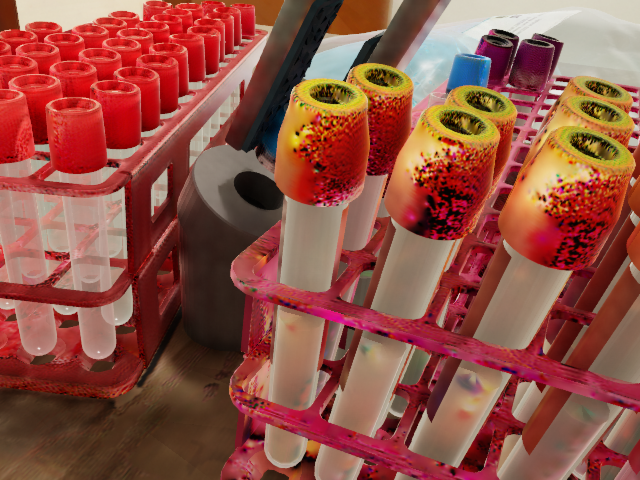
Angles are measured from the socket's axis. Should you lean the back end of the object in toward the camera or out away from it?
toward
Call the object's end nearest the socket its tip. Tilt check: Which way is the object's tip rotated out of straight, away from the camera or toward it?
The tip is rotated 3° toward the camera.
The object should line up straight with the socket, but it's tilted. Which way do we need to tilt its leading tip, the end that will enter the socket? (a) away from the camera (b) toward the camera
a
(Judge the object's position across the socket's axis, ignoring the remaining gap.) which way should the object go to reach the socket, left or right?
left
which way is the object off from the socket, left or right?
right
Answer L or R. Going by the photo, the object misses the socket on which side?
R
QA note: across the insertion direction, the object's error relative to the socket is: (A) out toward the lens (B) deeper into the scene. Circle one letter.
B
